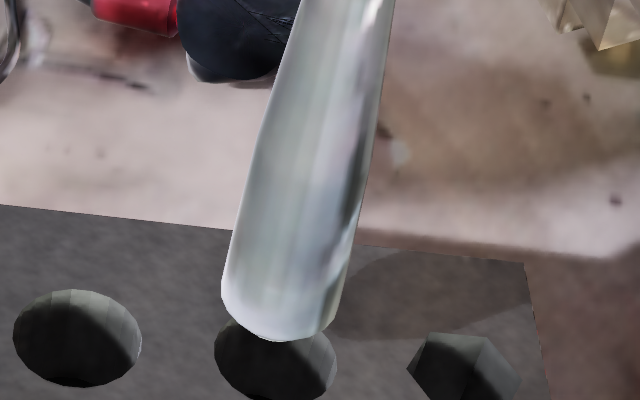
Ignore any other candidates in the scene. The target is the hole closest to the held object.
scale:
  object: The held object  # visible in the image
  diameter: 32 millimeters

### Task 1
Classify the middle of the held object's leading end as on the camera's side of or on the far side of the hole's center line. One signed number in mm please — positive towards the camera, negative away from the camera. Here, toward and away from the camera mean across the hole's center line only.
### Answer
-3.0
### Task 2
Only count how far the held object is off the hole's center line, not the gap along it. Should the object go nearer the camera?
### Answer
Yes
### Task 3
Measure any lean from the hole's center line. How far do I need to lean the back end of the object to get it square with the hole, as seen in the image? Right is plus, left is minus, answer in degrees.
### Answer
2°
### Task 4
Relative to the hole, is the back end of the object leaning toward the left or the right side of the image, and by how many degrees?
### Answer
Toward the left side, 2 degrees
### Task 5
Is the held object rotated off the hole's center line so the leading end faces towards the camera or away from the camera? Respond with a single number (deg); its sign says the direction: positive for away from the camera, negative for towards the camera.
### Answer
1
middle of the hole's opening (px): (275, 356)
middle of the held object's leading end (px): (275, 314)
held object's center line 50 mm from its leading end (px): (306, 184)
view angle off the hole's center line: 42°
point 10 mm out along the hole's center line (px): (282, 332)
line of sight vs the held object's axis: 42°
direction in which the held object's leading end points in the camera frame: [-0.17, 0.70, 0.69]
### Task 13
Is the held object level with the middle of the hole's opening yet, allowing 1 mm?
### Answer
no
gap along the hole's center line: 13.1 mm
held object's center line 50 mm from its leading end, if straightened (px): (312, 183)
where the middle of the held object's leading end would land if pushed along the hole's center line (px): (266, 345)
